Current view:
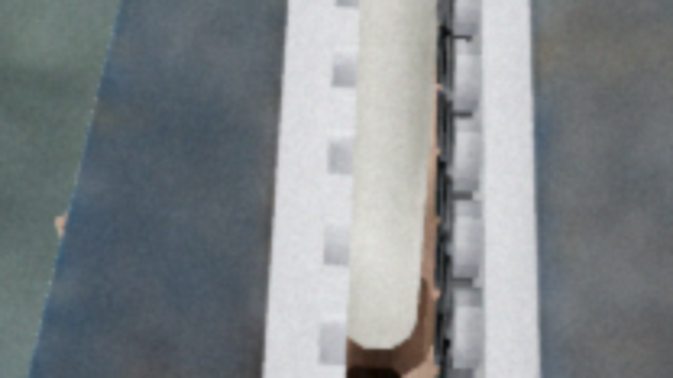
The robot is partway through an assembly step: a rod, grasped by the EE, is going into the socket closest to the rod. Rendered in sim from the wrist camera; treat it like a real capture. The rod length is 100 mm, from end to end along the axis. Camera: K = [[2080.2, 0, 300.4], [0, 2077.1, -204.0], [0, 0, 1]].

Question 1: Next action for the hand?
Tilt the rod's back end 16 deg toward the camera, pivoting on its leading end. Then slide it straight in.
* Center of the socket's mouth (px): [370, 317]
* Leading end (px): [377, 317]
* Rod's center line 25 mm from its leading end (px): [391, 65]
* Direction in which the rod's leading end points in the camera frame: [-0.01, 0.78, 0.63]
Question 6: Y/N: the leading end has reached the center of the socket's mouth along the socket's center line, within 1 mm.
Yes
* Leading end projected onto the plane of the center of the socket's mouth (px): [377, 321]
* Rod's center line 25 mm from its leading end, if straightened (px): [378, 158]
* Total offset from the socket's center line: 0.5 mm
